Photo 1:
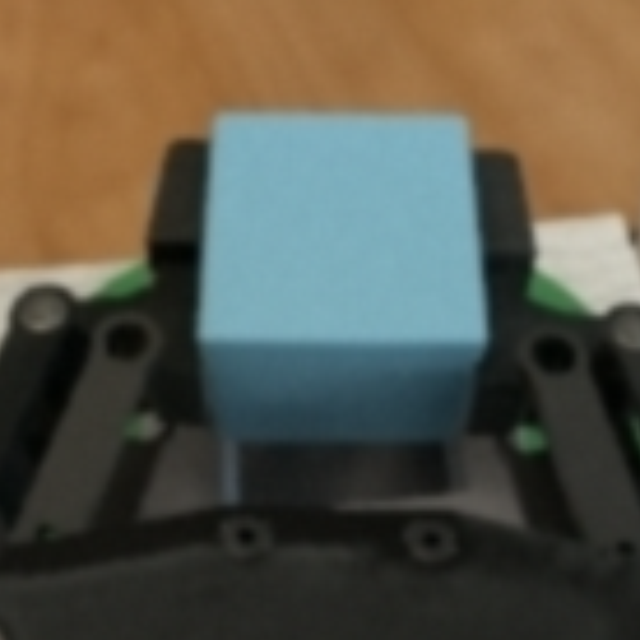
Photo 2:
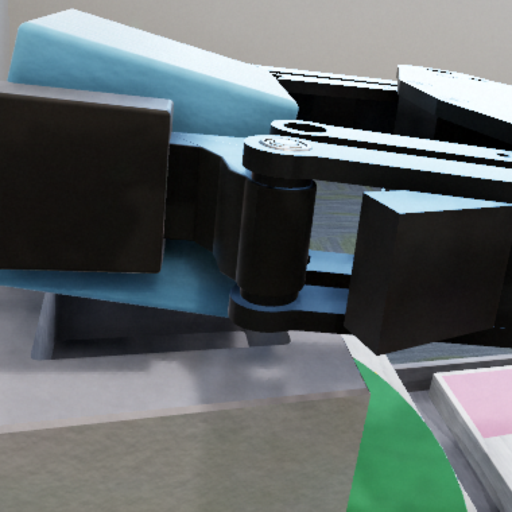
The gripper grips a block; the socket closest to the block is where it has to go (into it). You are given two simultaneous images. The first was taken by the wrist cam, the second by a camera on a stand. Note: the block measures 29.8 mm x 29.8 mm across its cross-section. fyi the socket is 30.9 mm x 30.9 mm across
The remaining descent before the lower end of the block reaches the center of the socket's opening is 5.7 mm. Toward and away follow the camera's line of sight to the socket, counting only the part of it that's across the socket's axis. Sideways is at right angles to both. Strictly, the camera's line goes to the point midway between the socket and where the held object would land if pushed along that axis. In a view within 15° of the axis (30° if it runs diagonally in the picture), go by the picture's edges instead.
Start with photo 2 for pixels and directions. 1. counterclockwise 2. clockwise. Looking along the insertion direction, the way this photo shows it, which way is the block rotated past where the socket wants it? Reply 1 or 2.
2
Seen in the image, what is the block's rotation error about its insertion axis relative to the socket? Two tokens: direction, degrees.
clockwise 4
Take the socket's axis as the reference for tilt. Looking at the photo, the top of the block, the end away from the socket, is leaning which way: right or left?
right
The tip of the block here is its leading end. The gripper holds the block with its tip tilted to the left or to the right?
The tip is tilted to the left.
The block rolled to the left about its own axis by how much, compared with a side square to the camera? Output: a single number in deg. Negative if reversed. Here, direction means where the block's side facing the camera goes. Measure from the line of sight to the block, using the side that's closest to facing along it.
-1
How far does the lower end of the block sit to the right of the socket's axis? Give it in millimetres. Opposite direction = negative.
-6.4
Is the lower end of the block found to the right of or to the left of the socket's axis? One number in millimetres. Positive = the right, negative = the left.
-6.4
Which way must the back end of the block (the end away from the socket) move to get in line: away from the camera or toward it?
Toward it
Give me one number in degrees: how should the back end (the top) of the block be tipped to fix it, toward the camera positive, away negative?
+3°
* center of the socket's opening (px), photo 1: (337, 402)
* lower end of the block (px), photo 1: (335, 339)
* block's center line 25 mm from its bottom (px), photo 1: (340, 241)
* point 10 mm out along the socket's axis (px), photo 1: (334, 360)
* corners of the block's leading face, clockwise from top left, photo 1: (228, 242), (440, 243), (453, 443), (218, 442)
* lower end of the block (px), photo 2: (120, 254)
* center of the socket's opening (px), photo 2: (166, 290)
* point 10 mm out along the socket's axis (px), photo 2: (172, 229)
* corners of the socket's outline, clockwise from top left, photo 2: (56, 244), (255, 245), (292, 344), (29, 361)
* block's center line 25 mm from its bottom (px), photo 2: (165, 86)
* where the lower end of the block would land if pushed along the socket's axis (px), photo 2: (118, 290)
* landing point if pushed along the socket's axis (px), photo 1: (337, 363)
